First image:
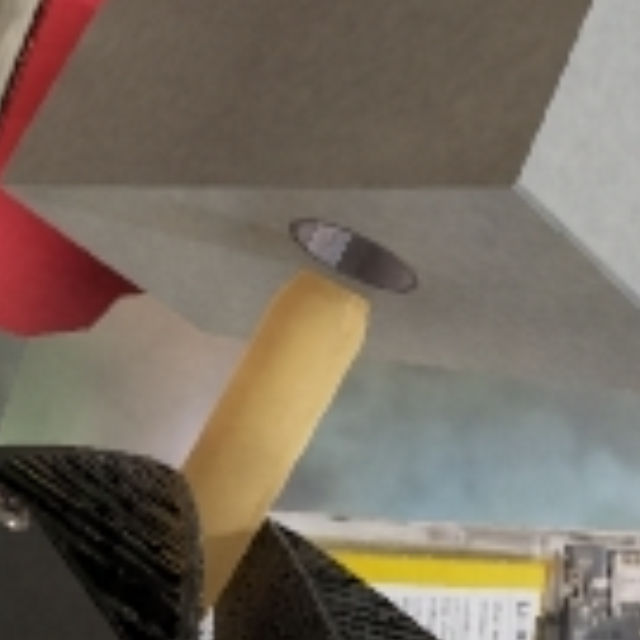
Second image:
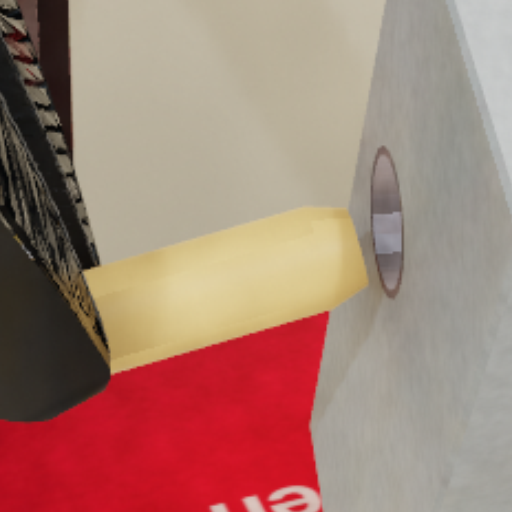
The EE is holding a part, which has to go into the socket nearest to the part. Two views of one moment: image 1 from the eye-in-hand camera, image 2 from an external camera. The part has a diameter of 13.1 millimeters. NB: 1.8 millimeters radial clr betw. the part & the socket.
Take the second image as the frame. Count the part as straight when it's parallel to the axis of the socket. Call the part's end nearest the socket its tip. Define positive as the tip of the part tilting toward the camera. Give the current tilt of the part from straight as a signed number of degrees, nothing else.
7
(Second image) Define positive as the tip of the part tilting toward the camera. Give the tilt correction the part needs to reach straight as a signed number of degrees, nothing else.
-7
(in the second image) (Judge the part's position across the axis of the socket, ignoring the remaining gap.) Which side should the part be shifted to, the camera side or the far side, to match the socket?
The camera side, 1.1 mm.
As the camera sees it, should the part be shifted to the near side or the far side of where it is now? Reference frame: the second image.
the near side
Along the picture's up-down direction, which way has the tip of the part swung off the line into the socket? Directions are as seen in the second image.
Upward
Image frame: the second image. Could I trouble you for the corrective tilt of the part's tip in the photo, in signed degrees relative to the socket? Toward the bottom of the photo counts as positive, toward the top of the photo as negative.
+12°
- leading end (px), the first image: (336,285)
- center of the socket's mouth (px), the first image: (353,256)
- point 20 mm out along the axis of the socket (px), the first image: (289,390)
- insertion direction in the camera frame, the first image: [0.42, -0.82, 0.38]
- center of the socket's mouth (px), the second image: (386,222)
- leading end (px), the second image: (356,246)
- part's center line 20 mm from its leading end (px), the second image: (201,291)
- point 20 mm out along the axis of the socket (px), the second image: (226,231)
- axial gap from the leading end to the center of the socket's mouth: 3.8 mm
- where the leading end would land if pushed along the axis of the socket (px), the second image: (386,244)
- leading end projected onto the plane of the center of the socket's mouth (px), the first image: (348,261)
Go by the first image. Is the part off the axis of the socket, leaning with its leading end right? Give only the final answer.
yes
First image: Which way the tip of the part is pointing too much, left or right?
It points too much to the right.
